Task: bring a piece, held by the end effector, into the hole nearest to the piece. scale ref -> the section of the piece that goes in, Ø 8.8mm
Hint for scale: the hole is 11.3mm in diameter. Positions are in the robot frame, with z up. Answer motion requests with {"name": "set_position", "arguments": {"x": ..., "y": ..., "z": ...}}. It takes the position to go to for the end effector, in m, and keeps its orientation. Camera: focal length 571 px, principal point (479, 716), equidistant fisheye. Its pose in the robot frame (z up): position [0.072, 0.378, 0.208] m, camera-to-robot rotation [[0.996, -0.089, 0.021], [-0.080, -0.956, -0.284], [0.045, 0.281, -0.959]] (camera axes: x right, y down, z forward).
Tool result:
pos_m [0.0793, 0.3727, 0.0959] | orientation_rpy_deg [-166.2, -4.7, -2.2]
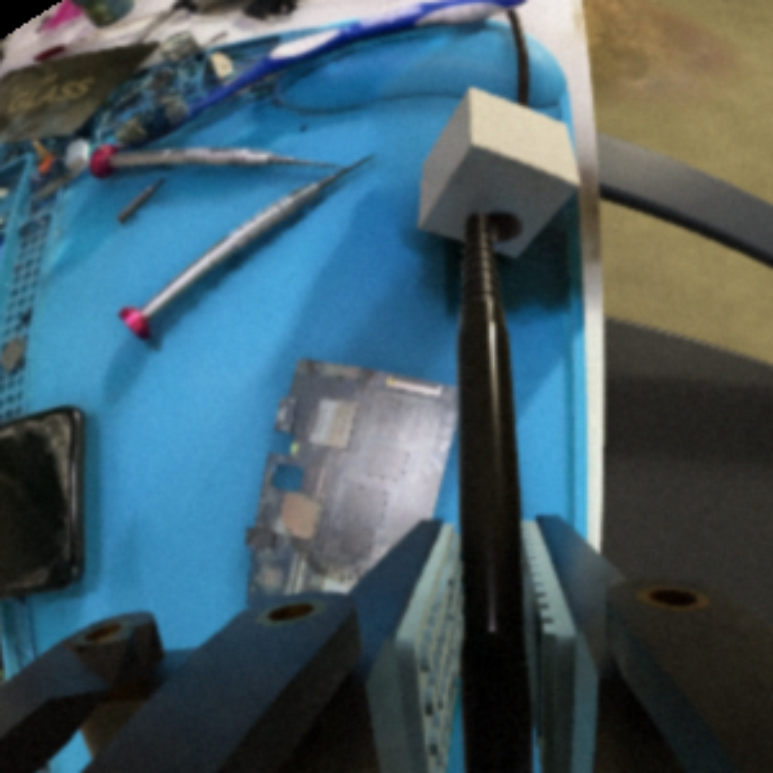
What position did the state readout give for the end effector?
[0.0793, 0.3727, 0.0959]
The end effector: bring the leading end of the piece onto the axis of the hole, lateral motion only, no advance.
{"name": "set_position", "arguments": {"x": 0.0857, "y": 0.3705, "z": 0.0902}}
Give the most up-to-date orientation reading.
[-166.2, -4.7, -2.2]
